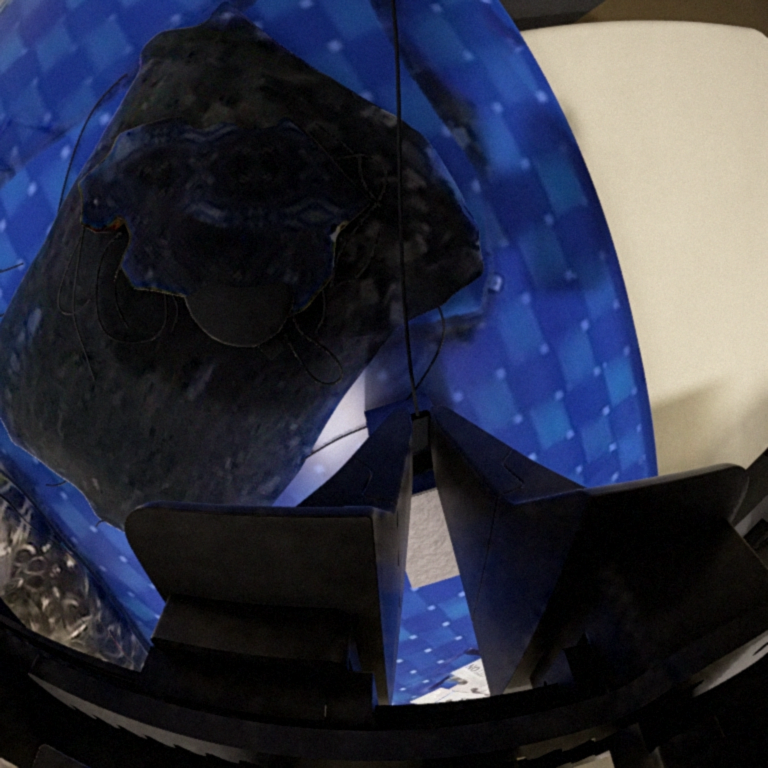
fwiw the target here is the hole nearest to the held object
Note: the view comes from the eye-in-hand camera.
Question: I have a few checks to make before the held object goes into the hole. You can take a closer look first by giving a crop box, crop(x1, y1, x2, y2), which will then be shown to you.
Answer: crop(330, 370, 510, 550)
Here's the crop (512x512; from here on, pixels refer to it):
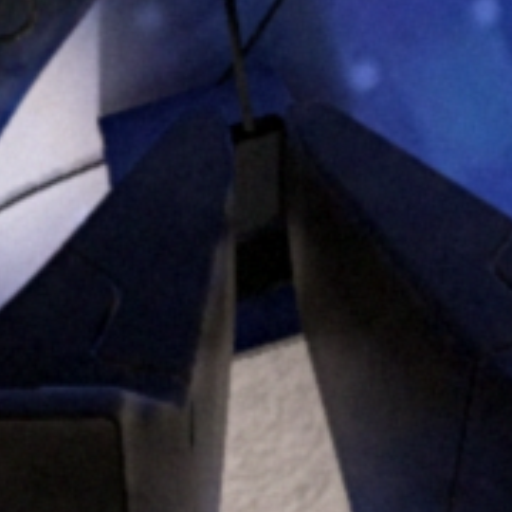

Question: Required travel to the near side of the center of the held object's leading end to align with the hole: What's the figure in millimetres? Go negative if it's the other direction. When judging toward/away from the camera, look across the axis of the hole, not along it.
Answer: 0.2

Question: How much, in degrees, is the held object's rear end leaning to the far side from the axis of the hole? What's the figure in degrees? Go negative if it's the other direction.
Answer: -4

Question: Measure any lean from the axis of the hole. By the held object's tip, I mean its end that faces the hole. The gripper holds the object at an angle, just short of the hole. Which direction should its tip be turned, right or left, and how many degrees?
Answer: Right, 13 degrees

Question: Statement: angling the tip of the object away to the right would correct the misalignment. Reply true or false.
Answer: true

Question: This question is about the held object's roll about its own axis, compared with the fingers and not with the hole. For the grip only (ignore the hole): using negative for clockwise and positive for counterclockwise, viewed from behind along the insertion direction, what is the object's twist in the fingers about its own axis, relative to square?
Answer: 25°

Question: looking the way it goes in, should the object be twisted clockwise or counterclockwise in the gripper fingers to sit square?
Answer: clockwise

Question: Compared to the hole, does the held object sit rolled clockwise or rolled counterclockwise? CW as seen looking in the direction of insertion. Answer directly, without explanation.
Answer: Counterclockwise

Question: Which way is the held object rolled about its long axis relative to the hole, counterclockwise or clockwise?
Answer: Counterclockwise

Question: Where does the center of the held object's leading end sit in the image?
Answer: (257, 220)

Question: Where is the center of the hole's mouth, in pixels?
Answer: (265, 259)

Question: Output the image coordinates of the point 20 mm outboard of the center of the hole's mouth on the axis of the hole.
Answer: (220, 88)

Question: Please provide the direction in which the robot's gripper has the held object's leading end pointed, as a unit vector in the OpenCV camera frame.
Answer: [0.04, 0.90, 0.43]

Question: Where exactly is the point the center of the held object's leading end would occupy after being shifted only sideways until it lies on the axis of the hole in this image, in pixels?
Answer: (256, 222)

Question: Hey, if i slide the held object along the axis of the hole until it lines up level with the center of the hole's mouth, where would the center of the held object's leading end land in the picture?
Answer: (267, 257)

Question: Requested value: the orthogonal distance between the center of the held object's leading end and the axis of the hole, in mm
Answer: 0.3 mm

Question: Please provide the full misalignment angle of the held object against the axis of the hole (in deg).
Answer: 13 deg
